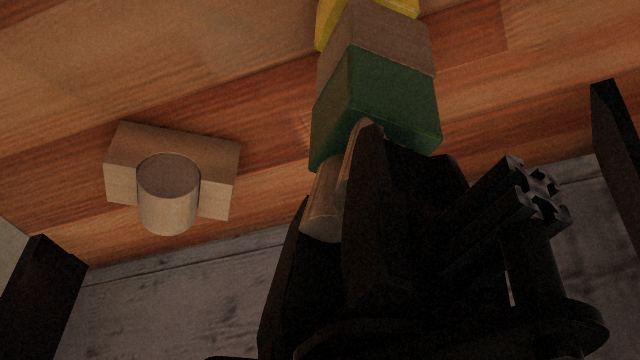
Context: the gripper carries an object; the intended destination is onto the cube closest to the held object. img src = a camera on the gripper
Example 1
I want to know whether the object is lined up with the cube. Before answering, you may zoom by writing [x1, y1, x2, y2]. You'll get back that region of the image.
[230, 40, 480, 290]
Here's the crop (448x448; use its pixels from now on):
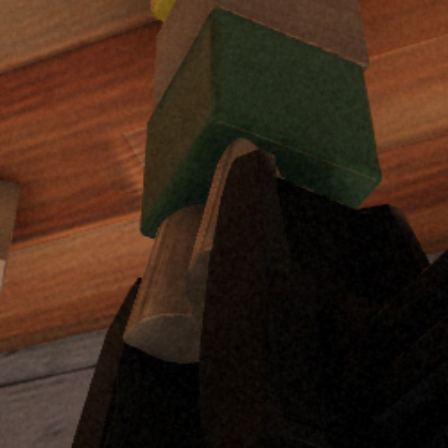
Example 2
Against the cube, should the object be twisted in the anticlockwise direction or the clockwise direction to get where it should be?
anticlockwise
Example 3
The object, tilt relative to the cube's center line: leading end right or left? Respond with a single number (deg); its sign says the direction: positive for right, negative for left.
9
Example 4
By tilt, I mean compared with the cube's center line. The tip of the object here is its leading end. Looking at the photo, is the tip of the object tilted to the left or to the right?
To the right.
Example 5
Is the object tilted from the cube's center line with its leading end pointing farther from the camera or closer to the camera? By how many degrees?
7° farther
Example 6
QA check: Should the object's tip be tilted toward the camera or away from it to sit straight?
The tip should be tilted 7° toward the camera.
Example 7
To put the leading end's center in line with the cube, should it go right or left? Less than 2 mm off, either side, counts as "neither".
neither
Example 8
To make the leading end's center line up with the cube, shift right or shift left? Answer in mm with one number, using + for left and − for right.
0.2
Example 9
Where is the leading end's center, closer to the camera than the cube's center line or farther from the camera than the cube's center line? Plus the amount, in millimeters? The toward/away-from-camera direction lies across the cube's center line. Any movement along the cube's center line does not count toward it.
0.4 mm closer
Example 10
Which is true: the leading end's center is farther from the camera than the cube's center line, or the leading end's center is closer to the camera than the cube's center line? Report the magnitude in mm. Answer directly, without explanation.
0.4 mm closer
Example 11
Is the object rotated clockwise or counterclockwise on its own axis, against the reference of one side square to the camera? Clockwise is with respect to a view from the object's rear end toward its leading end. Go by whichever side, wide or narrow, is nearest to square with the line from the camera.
clockwise
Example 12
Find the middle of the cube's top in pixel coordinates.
[257, 209]
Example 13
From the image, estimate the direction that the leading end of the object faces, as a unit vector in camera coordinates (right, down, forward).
[0.21, -0.66, 0.72]
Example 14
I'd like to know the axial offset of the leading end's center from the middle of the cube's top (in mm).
3.6
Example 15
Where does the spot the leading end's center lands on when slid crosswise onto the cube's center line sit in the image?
[257, 226]
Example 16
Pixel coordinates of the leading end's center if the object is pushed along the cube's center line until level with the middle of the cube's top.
[258, 207]
